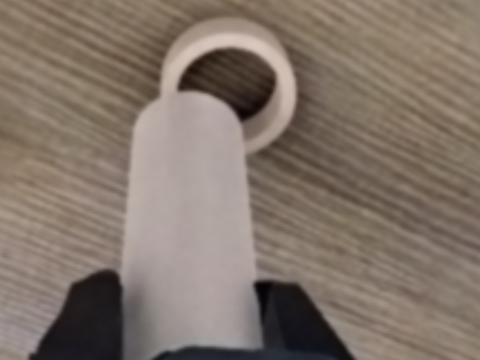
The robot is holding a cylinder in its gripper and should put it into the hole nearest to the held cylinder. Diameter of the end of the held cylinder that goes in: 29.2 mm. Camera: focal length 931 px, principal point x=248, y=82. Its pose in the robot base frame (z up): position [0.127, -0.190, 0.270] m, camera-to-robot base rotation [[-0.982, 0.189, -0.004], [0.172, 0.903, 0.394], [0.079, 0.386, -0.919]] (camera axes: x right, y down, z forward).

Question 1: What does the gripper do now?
Swing the cylinder's tail end 8° closer to the camera, pivoting on its leading end. Move the cylinder 1.3 cm right and 0.3 cm farther from the camera. Then slide it straight in.

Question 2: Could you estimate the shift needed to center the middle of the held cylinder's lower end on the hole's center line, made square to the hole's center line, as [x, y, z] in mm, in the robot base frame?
[-12.3, 4.2, 0.0]

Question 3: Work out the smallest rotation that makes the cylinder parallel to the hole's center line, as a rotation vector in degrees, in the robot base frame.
[7, -2, 0]

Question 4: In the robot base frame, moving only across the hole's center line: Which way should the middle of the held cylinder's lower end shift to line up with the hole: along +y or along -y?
+y

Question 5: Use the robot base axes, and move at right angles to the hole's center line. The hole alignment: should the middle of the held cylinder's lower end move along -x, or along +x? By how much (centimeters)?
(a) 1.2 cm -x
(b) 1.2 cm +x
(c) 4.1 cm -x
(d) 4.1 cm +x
a

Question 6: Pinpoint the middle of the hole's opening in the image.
x=229, y=97

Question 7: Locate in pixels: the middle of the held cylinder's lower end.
x=188, y=137

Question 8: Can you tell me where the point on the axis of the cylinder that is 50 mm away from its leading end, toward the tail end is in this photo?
x=188, y=263

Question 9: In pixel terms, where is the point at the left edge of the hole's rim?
x=176, y=102

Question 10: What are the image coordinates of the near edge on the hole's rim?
x=225, y=47

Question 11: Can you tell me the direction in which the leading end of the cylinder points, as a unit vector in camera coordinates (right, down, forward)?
[-0.06, -0.51, 0.86]

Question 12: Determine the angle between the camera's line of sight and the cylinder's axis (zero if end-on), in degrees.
34°

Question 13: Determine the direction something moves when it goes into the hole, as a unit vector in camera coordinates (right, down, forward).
[-0.08, -0.39, 0.92]

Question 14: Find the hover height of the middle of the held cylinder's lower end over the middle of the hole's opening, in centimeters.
3.0 cm

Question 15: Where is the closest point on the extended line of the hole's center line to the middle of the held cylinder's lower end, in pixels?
x=235, y=142

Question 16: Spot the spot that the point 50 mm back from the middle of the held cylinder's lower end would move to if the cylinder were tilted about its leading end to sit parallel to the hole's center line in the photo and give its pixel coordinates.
x=192, y=238

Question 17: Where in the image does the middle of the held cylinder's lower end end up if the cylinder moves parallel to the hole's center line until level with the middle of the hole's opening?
x=186, y=92
